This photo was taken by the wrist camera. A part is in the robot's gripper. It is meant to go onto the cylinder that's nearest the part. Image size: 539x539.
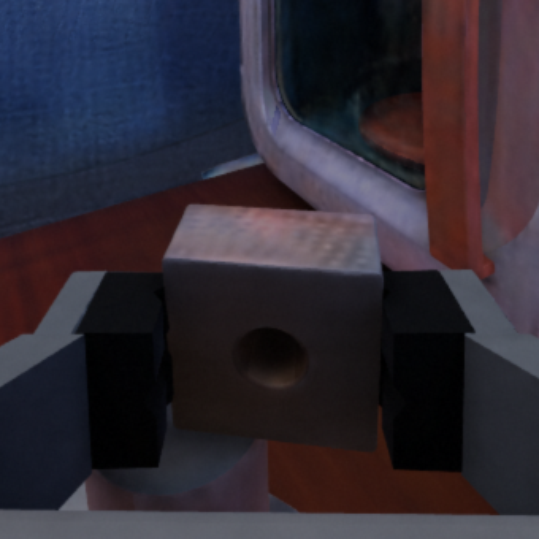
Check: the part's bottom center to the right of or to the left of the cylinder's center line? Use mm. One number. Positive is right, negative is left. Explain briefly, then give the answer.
Bottom at (276, 399), cylinder at (173, 401)
Gap along the axis ≈ 0.7 mm
Pushed straight on, it lands at (276, 403)
Its miss has a component of 102.8 px right
Scale that way ≈ 6.43 px/mm
Offset = 102.8 / 6.43 = 16.0 mm
Answer: 16.0
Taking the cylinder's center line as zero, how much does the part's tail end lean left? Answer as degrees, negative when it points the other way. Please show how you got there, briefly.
Bottom at (276, 399)
20 mm back along its center line: (275, 288)
If it were straight, that would be at (274, 288)
The difference has a component of 0.8 px right
At about 6.8 px/mm, that's 0.8 / 6.8 = 0.1 mm
Its tail end leans asin(0.1 / 20) = 0° that way
Answer: 0
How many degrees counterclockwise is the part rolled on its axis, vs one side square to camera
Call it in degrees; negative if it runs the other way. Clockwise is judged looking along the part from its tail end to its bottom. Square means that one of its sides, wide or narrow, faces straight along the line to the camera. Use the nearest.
-6
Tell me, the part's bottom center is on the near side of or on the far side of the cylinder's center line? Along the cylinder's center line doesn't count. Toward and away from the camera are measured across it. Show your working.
Bottom at (276, 399), cylinder at (173, 401)
Gap along the axis ≈ 0.7 mm
Pushed straight on, it lands at (276, 403)
Its miss has a component of 11.0 px to the near side
Scale that way ≈ 5.55 px/mm
Offset = 11.0 / 5.55 = 2.0 mm
Answer: Near side
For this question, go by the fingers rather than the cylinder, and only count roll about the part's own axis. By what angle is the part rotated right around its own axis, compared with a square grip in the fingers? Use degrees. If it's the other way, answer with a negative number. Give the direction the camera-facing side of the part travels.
-7
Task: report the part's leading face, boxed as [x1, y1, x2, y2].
[172, 354, 377, 456]
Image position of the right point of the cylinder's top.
(266, 393)
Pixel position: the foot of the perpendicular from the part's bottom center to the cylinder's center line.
(173, 397)
